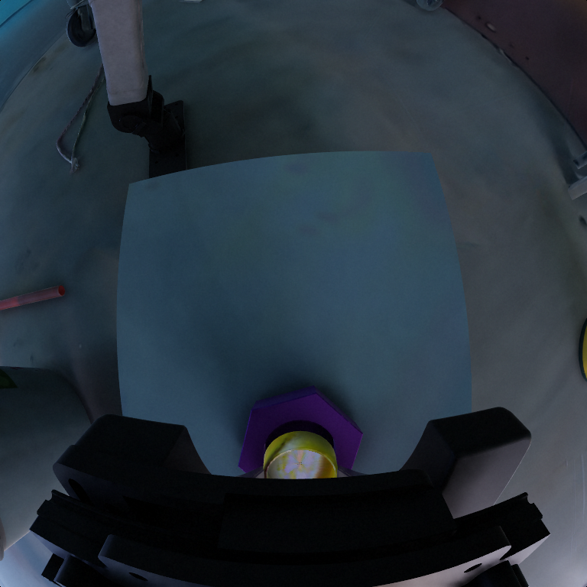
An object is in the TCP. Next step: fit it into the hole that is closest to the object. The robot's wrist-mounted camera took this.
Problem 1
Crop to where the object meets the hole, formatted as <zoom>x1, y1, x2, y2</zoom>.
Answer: <zoom>250, 400, 380, 530</zoom>
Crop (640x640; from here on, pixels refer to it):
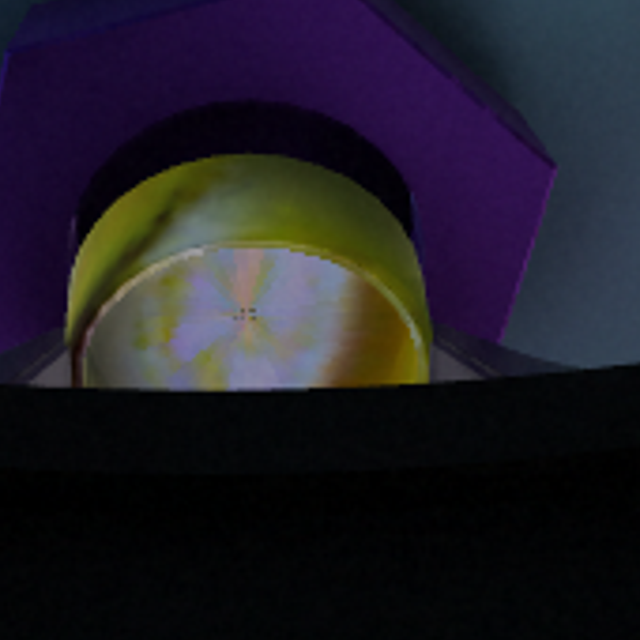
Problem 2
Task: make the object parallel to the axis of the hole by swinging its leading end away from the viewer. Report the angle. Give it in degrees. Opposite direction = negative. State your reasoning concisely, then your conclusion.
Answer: If it were straight, the object would be seen about 26° from end-on
It's seen about 30° from end-on
Its rear end leans 30 - 26 = 4° away from the viewer, so its leading end points toward the viewer
=> 4
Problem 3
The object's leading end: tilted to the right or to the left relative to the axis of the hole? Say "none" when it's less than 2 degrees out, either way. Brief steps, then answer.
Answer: Leading end at (246, 303)
10 mm back along its center line: (248, 348)
If it were straight, that would be at (247, 342)
The difference has a component of 0.6 px to the right
At about 9.78 px/mm, that's 0.6 / 9.78 = 0.1 mm
Its rear end leans asin(0.1 / 10) = 1° that way, so its leading end points to the left
=> none
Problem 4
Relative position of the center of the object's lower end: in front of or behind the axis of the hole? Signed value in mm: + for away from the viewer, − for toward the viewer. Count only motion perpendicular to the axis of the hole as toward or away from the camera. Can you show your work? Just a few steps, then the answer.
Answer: Leading end at (246, 303), hole at (246, 262)
Gap along the axis ≈ 4.3 mm
Pushed straight in, it lands at (245, 287)
Its miss has a component of 24.4 px away from the viewer
Scale that way ≈ 7.74 px/mm
Offset = 24.4 / 7.74 = 3.2 mm
=> 3.2
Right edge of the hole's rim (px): (425, 250)
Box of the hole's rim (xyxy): [67, 100, 423, 410]
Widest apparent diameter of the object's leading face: 352 px
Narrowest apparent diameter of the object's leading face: 287 px
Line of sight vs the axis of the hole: 24 degrees
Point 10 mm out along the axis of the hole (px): (248, 299)
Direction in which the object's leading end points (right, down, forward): [-0.01, 0.06, 1.00]
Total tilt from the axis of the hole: 4 degrees
